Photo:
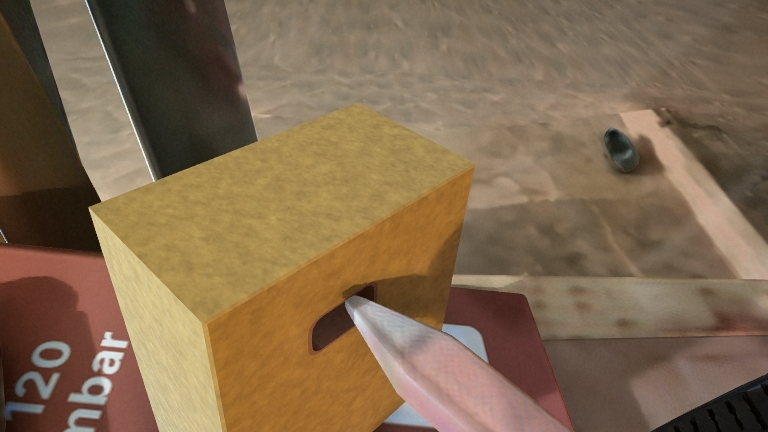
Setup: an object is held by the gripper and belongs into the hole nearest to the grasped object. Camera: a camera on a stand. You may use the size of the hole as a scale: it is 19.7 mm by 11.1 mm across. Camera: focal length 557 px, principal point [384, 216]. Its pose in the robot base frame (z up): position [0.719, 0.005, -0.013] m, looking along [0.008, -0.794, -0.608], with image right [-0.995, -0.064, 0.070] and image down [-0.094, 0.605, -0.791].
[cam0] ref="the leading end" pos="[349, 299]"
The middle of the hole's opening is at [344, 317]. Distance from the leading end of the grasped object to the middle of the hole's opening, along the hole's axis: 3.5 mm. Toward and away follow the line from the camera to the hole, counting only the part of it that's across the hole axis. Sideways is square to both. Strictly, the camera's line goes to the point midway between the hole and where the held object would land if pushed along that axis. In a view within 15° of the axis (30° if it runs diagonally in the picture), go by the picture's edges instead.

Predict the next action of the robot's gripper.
Tilt the object's rear end 6 degrees towards the camera, pivoting on its leading end. Twist it 6 degrees counterclockwise, as seen from its rear end. Move the object 3.8 mm down in the image and 10.0 mm away from the camera. Then guide it straight in.

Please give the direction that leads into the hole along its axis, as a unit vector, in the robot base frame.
[0.76, -0.64, 0.00]

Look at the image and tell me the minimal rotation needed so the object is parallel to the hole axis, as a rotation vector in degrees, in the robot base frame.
[4, 4, -2]

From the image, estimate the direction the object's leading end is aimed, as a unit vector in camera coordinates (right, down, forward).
[-0.73, -0.53, 0.43]

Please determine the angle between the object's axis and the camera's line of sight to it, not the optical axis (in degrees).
67

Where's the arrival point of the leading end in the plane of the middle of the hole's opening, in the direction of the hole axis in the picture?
[338, 290]

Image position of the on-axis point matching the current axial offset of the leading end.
[354, 326]
